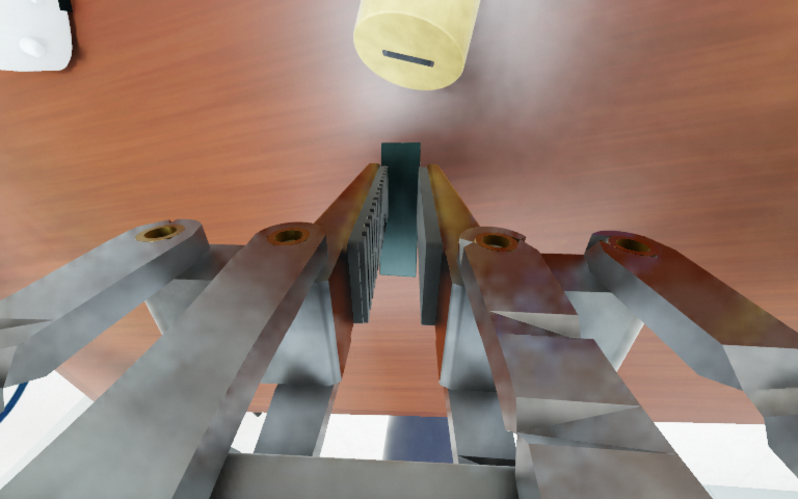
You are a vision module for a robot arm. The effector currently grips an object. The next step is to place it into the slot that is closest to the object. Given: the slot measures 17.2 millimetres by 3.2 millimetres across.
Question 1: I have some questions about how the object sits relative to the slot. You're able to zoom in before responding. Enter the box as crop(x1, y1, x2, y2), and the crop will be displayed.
crop(270, 0, 590, 320)
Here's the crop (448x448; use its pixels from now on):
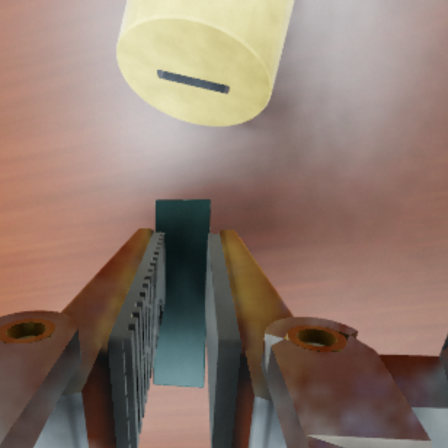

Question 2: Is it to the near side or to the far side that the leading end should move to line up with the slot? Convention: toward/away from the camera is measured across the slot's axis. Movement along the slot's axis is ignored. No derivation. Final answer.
near side

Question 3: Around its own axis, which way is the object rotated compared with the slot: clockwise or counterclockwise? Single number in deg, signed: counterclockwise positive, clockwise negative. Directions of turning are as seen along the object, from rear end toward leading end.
7

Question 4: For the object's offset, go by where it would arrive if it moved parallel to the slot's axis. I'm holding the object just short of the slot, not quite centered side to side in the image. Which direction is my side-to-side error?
Rightward.

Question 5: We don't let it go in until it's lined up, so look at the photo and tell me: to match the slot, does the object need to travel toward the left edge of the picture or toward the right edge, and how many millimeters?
Toward the left edge, 4.8 mm

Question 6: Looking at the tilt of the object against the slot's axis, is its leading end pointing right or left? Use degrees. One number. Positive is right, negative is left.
-13

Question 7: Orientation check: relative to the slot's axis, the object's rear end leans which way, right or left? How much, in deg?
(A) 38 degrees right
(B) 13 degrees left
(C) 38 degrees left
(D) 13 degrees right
D

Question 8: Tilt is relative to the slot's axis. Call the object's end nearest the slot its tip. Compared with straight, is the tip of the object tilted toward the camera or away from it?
The tip is tilted 7° toward the camera.

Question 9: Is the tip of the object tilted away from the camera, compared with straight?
No

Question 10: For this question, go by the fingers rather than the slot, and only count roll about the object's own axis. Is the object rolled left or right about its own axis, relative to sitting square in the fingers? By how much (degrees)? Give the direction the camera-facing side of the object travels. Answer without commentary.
left, 8 degrees

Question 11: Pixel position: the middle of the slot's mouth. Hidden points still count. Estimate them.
(193, 81)

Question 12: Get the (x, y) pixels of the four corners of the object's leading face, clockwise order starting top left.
(155, 199), (210, 198), (211, 200), (156, 200)

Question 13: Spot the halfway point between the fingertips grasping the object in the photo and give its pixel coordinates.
(185, 271)

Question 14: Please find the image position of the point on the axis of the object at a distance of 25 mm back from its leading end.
(180, 290)

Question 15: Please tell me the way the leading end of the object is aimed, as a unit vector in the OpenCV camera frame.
[0.02, -0.99, -0.17]

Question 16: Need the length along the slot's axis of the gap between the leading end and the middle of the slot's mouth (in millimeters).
29.1 mm

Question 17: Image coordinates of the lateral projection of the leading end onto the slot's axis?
(167, 190)

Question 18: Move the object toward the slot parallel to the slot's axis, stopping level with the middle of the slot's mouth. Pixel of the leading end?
(208, 96)
